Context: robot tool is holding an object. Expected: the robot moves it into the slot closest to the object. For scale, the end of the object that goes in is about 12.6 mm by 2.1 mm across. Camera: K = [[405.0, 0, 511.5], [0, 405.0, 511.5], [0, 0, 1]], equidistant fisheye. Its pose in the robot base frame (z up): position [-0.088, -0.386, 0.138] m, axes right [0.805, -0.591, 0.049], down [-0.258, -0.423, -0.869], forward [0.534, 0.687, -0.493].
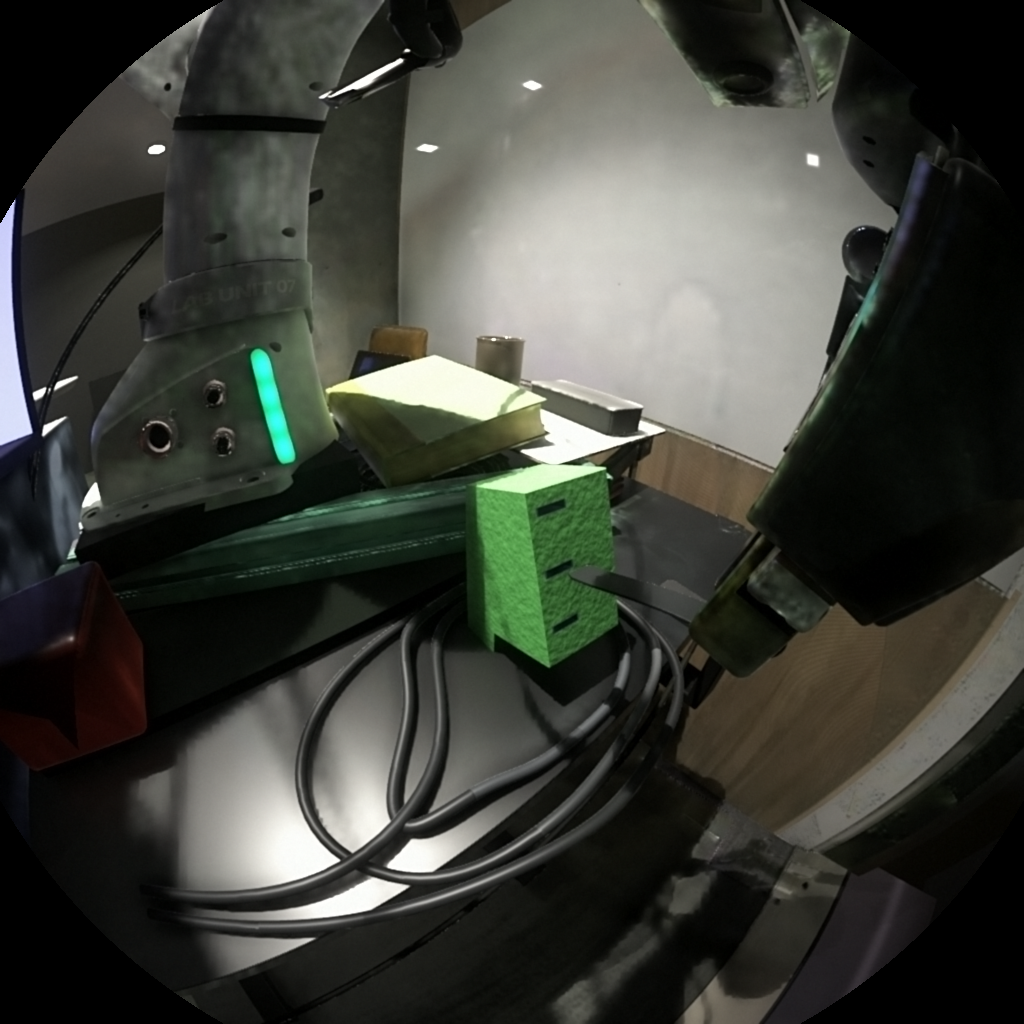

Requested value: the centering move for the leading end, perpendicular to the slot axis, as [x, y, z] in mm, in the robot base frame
[2.1, -1.2, -3.5]
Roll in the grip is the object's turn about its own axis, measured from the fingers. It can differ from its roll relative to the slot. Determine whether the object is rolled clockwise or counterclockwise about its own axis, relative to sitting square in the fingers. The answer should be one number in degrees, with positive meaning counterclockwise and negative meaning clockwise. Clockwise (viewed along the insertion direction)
-1
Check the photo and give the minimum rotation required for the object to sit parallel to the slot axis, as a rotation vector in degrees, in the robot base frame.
[-3, 0, 0]
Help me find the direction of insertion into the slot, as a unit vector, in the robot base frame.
[0.00, 0.95, -0.32]
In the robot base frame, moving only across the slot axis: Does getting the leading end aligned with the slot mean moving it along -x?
no
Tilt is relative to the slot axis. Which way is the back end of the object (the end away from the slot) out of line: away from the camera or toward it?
Away from the camera
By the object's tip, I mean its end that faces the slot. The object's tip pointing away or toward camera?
toward
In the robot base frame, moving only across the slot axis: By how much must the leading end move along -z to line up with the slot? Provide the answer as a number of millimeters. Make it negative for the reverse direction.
3.5
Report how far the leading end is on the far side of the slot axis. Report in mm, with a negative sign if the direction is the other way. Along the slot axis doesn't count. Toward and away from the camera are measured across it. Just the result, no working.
-3.8
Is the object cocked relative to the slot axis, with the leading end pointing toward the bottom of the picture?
no
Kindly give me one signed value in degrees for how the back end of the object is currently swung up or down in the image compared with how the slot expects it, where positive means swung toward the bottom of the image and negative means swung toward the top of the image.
+3°
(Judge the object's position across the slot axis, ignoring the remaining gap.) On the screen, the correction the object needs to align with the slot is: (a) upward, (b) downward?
(b) downward
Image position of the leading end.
(577, 570)
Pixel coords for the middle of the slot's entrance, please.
(559, 569)
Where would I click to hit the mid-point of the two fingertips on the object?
(727, 623)
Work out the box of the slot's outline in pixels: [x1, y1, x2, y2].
[546, 559, 571, 578]
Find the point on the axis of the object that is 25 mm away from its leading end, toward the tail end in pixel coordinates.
(628, 590)
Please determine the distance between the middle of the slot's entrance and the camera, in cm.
16.9 cm
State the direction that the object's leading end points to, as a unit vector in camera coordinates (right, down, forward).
[-0.58, -0.18, 0.79]
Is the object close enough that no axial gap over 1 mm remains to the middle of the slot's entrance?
no
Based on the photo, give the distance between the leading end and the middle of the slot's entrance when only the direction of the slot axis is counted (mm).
13.5
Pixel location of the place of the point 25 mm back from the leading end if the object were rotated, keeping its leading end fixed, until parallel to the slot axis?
(628, 586)
